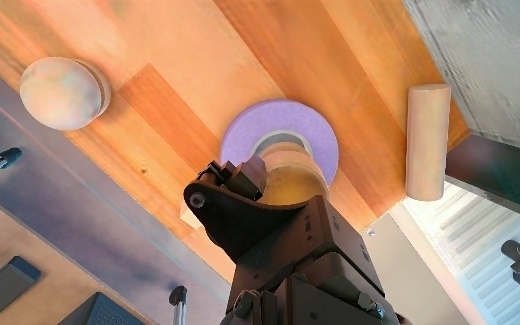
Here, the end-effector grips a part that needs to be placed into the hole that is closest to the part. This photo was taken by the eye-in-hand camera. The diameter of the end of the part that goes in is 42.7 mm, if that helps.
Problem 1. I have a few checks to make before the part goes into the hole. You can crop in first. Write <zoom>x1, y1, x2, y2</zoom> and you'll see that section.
<zoom>240, 90, 360, 210</zoom>
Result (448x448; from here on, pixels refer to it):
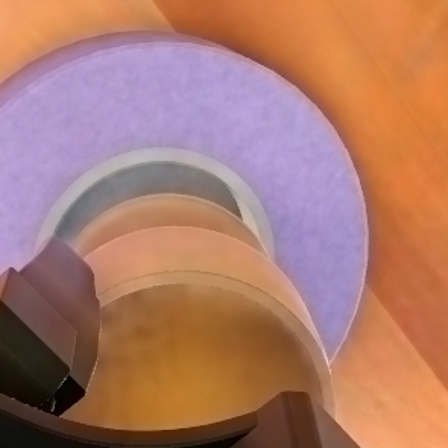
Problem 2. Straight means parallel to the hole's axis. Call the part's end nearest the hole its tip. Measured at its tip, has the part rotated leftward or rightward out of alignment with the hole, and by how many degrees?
Rightward, 12°
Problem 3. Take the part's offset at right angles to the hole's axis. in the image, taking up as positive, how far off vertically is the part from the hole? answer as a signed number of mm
-2.9 mm
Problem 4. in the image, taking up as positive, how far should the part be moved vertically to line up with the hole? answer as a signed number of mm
+2.9 mm
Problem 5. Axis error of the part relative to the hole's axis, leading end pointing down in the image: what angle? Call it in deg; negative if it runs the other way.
1
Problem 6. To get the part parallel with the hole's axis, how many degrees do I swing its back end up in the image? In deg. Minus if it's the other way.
-1
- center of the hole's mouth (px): (154, 269)
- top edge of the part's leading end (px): (168, 192)
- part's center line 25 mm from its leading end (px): (171, 346)
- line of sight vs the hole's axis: 23°
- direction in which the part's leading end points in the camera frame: [0.03, -0.29, 0.96]
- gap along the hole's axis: 10.6 mm
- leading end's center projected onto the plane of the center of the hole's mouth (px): (153, 283)
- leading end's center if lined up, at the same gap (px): (167, 286)
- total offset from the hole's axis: 2.9 mm
